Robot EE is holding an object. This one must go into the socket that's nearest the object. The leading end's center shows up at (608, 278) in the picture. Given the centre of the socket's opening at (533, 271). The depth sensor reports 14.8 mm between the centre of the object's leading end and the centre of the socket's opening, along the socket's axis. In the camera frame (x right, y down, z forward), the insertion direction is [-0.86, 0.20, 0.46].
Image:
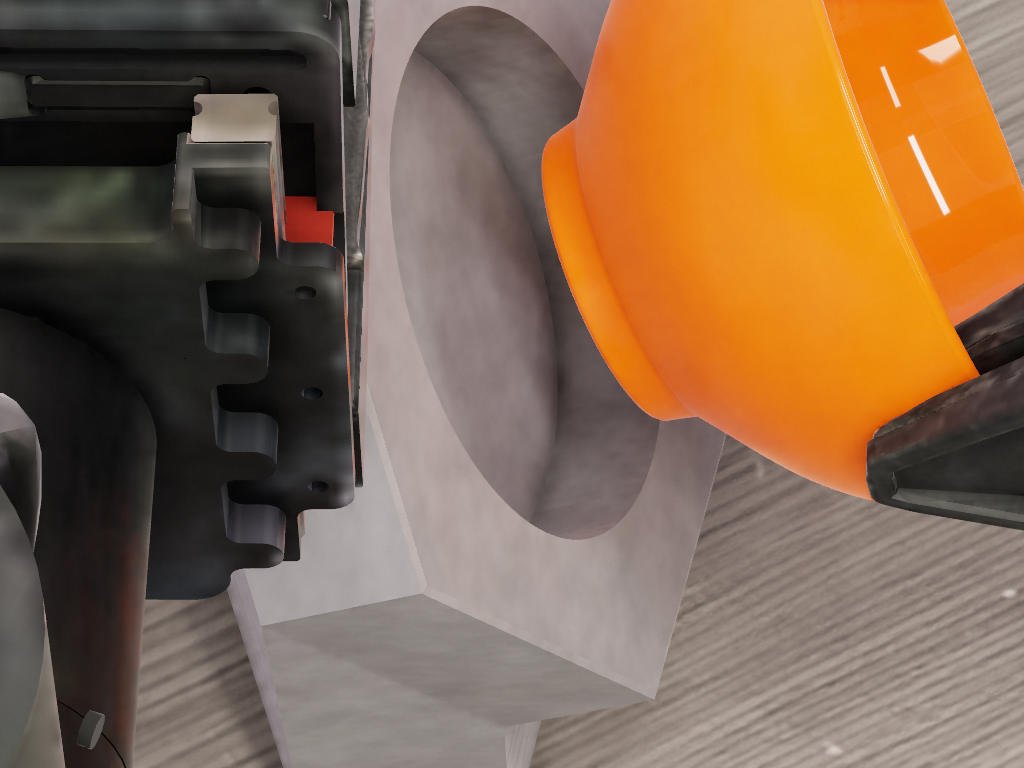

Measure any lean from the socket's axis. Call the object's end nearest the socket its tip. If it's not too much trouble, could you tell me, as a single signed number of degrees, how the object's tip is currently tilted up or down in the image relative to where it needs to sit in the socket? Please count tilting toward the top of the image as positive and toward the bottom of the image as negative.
-8°
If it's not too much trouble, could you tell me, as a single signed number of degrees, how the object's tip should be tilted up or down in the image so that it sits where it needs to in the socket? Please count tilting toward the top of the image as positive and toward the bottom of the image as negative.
+8°
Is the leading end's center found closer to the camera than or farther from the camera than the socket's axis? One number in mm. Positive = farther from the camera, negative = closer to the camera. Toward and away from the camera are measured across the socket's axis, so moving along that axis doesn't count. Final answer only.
-5
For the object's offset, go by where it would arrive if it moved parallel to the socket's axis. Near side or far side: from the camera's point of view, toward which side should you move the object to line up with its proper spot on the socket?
Far side
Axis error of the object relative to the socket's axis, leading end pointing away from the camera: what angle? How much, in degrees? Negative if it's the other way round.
-11
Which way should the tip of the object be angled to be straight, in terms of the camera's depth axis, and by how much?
Away from the camera, 11°
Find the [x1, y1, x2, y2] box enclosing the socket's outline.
[389, 6, 661, 539]
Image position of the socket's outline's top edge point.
(469, 5)
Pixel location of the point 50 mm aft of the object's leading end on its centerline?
(903, 159)
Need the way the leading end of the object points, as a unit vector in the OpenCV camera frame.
[-0.89, 0.35, 0.29]
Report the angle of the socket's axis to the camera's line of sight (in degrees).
63°
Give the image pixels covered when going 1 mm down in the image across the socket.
6.3
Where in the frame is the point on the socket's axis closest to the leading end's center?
(615, 251)
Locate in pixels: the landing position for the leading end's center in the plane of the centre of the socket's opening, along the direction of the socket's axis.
(526, 298)
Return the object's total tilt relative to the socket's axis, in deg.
13°
